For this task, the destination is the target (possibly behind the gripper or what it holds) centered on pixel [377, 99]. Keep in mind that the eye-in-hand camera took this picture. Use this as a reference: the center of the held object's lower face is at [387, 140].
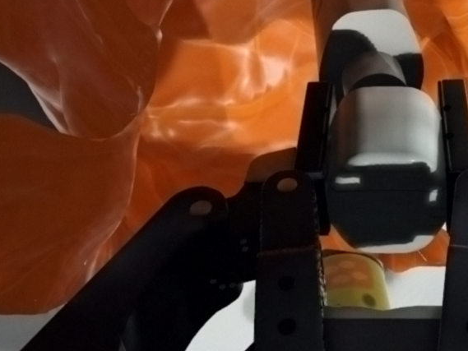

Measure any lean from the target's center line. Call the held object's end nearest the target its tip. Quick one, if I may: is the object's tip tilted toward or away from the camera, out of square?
Toward
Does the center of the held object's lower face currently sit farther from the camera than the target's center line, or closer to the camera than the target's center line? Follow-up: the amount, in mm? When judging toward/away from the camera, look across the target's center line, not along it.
2.6 mm farther
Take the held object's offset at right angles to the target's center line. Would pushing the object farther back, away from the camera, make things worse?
Yes
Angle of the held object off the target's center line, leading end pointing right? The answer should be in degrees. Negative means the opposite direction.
11
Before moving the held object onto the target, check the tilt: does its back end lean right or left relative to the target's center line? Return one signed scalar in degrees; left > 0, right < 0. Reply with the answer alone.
11
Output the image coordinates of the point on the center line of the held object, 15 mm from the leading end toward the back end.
[387, 190]
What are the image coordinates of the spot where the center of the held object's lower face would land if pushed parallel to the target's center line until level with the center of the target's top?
[378, 107]
